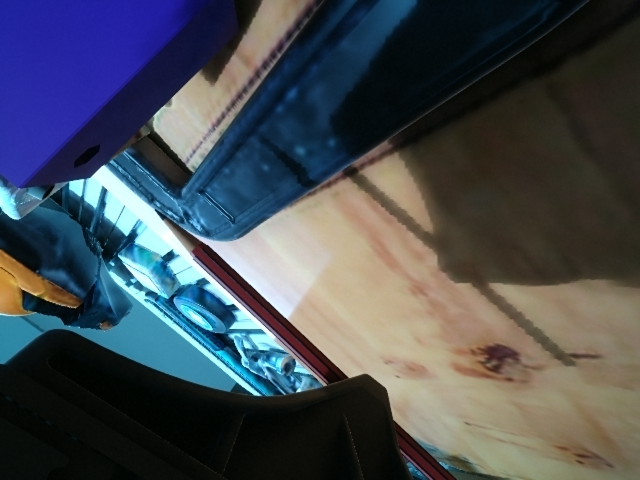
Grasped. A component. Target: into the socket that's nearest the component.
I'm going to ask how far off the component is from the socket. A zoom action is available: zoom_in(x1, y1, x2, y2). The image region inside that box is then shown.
zoom_in(50, 120, 260, 330)
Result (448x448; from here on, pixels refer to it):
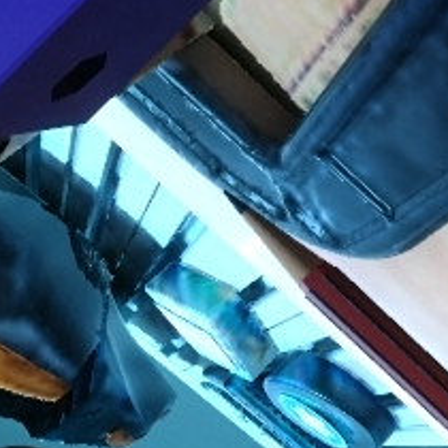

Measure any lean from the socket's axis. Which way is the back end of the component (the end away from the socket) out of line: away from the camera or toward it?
Toward it

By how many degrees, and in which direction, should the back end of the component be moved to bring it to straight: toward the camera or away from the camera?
12°, away from the camera

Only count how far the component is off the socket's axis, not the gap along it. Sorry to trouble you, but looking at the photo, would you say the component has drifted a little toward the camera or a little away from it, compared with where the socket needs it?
away

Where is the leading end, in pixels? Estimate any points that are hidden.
(224, 191)

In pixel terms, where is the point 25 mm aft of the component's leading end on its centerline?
(333, 293)

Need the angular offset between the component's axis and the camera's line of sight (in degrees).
74°

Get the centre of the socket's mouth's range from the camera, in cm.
14.6 cm

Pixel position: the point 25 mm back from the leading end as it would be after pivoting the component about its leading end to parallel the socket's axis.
(335, 292)

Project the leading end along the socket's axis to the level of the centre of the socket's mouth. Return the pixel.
(94, 72)
